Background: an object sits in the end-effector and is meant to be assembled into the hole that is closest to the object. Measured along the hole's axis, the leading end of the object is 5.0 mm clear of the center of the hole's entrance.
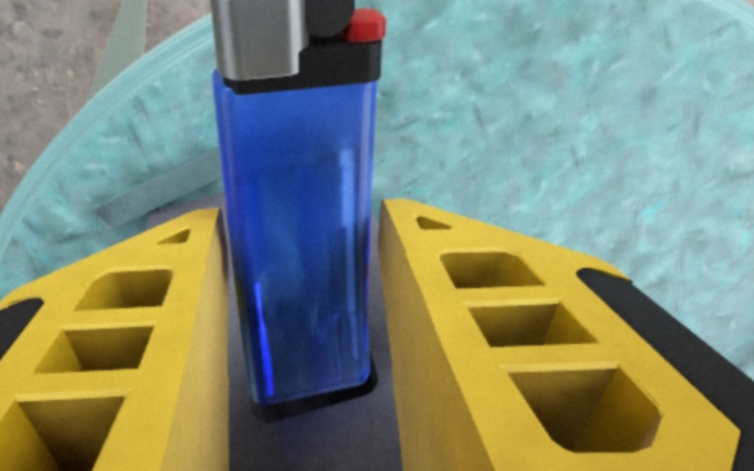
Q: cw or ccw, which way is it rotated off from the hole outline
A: ccw

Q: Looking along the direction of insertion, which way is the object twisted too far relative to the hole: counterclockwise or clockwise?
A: counterclockwise

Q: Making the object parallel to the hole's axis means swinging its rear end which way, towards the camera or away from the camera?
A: away

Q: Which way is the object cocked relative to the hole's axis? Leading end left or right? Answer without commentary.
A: left

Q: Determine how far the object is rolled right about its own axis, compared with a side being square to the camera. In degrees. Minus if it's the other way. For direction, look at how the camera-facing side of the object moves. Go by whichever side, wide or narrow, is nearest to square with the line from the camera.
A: 10

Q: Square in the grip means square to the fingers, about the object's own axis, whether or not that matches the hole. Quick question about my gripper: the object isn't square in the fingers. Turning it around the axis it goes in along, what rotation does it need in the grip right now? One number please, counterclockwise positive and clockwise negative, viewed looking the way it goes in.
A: -8°

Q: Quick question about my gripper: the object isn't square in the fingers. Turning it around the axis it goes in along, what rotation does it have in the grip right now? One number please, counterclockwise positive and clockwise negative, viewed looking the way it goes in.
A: 8°

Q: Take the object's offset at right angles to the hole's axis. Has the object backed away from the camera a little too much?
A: No

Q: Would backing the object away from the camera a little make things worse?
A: No
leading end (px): [307, 374]
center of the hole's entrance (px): [312, 382]
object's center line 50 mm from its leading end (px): [301, 165]
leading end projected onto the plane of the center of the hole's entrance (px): [313, 390]
